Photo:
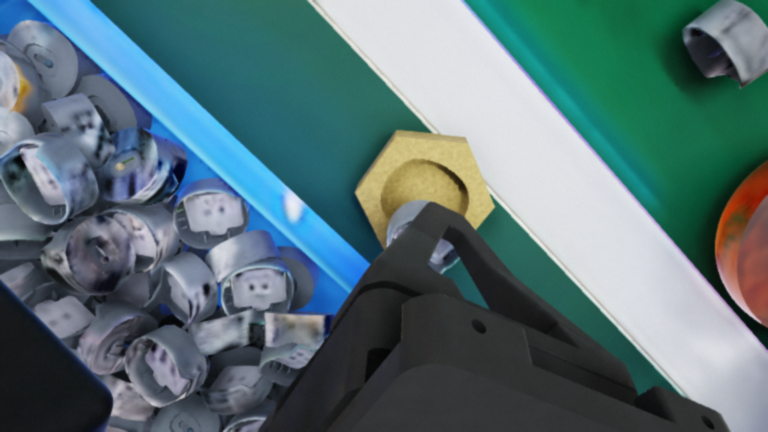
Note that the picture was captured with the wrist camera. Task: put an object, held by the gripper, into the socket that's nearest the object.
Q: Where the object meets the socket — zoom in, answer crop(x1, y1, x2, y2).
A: crop(280, 120, 520, 360)
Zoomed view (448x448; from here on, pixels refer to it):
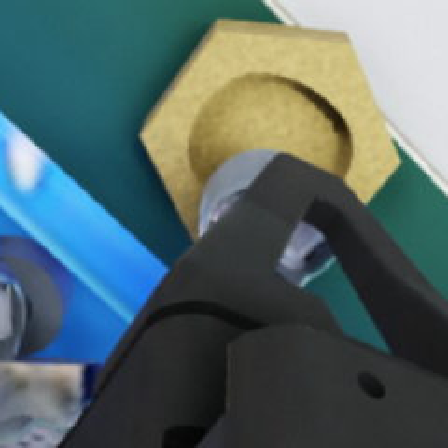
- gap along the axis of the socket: 8.0 mm
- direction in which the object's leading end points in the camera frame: [0.03, -0.53, 0.85]
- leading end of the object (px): (271, 207)

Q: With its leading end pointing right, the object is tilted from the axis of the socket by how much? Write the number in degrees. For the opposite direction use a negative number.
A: -1

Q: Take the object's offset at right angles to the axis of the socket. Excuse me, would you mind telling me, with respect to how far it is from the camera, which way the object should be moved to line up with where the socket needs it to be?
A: Nearer the camera

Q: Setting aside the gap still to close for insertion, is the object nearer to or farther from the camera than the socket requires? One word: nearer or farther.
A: farther
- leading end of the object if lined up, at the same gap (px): (270, 163)
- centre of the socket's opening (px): (269, 150)
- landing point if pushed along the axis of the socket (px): (270, 192)

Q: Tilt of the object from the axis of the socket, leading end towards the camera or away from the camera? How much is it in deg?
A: towards, 12 deg
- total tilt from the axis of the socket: 12 deg
